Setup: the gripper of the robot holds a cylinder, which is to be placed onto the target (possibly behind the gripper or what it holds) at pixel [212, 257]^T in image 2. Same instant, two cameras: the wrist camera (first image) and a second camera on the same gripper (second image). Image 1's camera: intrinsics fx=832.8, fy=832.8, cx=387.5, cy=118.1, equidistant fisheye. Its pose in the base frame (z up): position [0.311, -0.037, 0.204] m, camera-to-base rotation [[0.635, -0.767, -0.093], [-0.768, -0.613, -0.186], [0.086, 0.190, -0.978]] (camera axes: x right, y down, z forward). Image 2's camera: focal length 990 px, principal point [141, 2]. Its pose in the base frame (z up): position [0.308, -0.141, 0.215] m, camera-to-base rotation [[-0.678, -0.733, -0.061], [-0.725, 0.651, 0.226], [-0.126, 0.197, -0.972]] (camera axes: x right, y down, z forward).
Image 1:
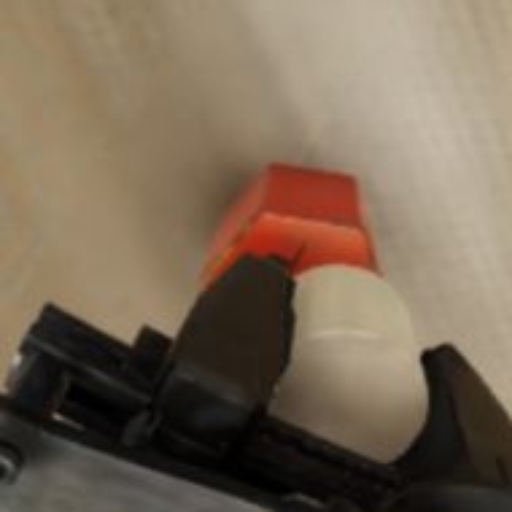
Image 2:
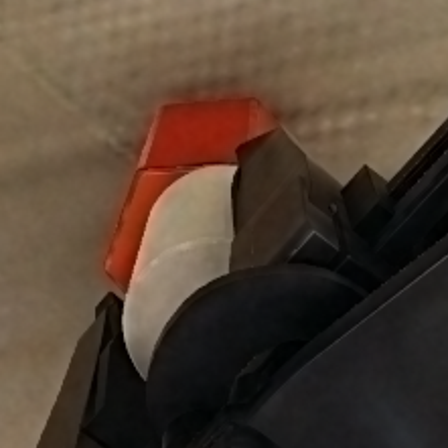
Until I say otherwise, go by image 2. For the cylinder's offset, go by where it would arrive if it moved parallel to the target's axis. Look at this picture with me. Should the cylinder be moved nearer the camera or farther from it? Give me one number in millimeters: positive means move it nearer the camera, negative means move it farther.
-8.1 mm
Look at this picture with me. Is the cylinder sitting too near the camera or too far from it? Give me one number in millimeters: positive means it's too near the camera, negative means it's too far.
+8.1 mm
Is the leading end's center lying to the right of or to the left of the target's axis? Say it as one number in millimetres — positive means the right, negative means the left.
2.5
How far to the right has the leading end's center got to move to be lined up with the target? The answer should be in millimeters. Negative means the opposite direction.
-2.5
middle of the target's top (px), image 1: [296, 302]
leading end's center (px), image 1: [336, 331]
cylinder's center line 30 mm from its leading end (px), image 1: [342, 408]
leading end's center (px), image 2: [227, 243]
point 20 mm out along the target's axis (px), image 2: [205, 310]
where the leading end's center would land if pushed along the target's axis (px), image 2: [230, 219]
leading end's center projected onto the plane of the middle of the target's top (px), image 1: [335, 310]
